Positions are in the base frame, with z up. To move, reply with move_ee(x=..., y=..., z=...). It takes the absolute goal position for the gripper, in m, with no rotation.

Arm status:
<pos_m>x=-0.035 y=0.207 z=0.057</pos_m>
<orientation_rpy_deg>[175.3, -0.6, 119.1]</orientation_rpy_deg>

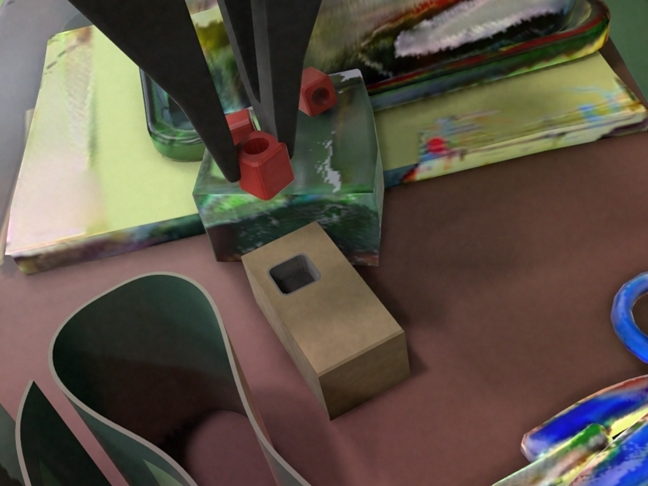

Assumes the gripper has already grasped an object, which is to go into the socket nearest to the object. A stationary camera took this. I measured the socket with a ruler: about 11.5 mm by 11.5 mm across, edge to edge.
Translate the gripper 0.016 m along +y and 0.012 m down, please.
move_ee(x=-0.035, y=0.223, z=0.045)
